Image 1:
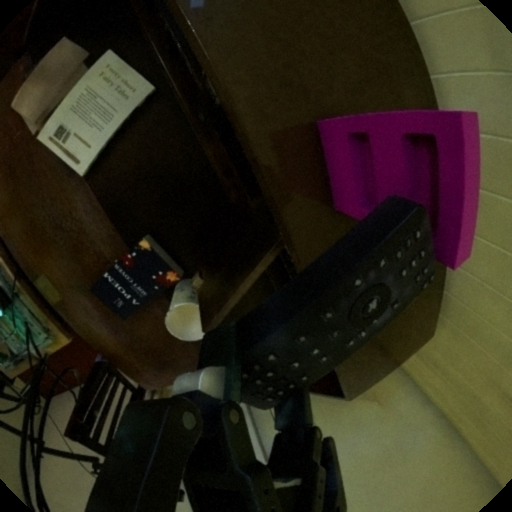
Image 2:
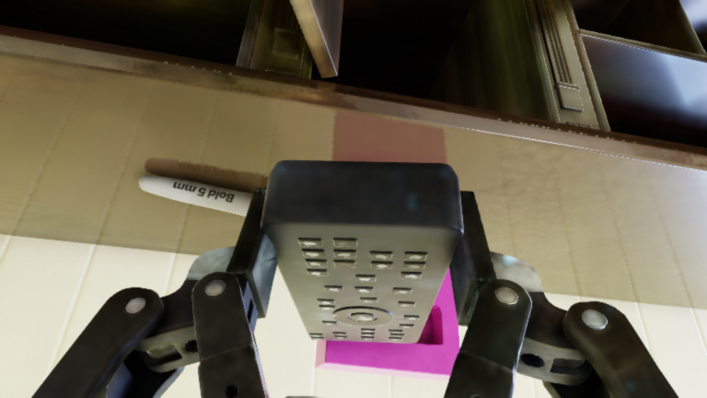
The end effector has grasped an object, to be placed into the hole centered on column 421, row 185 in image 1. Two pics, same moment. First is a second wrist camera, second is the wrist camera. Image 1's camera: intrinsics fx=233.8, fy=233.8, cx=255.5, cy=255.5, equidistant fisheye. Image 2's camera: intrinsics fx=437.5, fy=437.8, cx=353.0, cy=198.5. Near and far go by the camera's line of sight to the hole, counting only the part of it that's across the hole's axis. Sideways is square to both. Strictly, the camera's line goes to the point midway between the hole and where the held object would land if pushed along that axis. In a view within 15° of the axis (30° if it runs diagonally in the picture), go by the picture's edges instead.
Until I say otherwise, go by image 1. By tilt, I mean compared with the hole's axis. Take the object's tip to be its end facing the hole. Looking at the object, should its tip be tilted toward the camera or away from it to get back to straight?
away

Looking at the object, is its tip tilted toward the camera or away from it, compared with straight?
toward

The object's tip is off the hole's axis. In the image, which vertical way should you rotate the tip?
Down

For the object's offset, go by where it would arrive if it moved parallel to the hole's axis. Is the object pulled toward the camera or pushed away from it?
pushed

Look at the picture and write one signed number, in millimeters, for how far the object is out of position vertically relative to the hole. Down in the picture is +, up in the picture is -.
+24.4 mm
